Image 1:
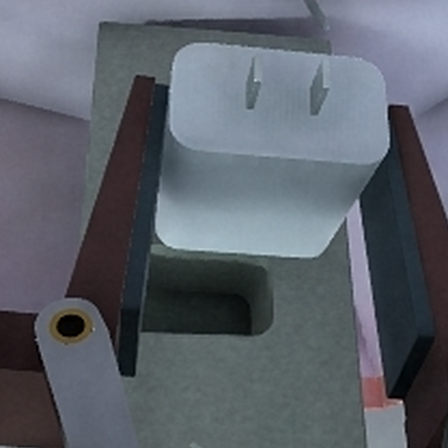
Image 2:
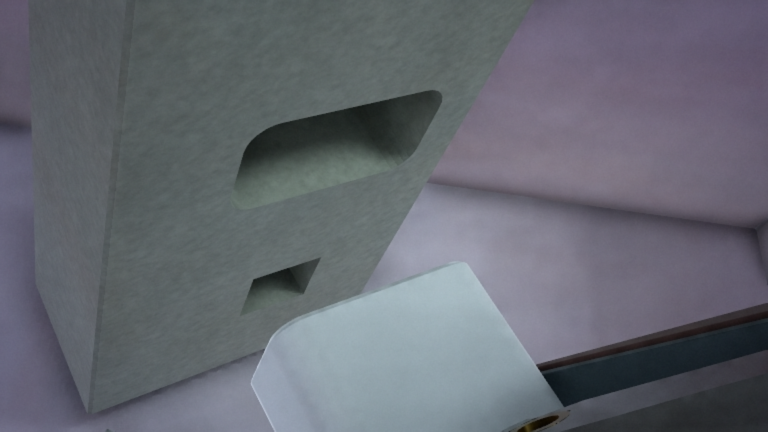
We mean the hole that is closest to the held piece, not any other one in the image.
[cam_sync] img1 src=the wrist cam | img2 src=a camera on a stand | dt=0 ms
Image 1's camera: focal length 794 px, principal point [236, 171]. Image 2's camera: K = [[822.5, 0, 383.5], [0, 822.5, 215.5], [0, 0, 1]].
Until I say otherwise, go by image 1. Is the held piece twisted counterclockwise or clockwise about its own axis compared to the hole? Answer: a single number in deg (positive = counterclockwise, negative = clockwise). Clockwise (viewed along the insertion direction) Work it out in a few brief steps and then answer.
Across its leading end, its midline runs from [156, 202] to [326, 215]
Matched to the hole, that would run from [156, 204] to [326, 213]
So it's rolled about 2° clockwise
=> -2
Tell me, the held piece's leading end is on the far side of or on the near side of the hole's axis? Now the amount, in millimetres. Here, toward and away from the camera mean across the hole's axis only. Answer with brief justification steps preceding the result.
Image 1: leading end at [242, 209], hole at [194, 288]
Image 2: leading end at [360, 319], hole at [339, 150]
Let g be the gap along the axis, d the offset away from image 1's camera, and s the offset to the right in image 1
s ≈ 5.6 mm
In image 1 it looks 22.4 mm out along the axis: 0.36 g + 0.93 d - 0.03 s = 22.4
In image 2 it looks 28.5 mm out along the axis: 0.88 g + 0.3 d - 0.36 s = 28.5
Solving: g = 30.4 mm, d = 12.5 mm
=> 12.5 mm to the far side
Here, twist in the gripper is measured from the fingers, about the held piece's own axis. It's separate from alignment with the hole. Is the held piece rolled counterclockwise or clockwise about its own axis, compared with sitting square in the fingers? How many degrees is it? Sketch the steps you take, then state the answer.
Across its leading end, its midline runs from [156, 202] to [326, 215]
Square in the fingers, that would run from [157, 199] to [326, 218]
So it's rolled about 2° counterclockwise
=> 2 degrees counterclockwise
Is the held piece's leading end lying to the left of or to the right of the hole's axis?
right
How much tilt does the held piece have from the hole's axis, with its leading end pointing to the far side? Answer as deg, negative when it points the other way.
+1
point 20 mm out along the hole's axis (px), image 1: [202, 261]
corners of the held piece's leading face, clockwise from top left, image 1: [160, 158], [324, 172], [328, 261], [153, 249]
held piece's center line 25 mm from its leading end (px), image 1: [259, 162]
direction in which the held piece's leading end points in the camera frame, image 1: [-0.14, 0.46, 0.88]
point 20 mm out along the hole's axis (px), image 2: [389, 231]
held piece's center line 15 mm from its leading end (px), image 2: [401, 388]
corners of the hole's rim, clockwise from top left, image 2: [250, 130], [451, 85], [407, 165], [225, 215]
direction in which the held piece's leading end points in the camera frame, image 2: [-0.50, -0.77, 0.39]
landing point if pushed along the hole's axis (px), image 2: [287, 191]
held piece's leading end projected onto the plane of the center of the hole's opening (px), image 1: [226, 255]
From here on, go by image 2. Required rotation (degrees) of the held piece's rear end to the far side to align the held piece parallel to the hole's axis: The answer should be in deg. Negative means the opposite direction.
+1
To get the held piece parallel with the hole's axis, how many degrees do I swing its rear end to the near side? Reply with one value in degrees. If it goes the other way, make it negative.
-1
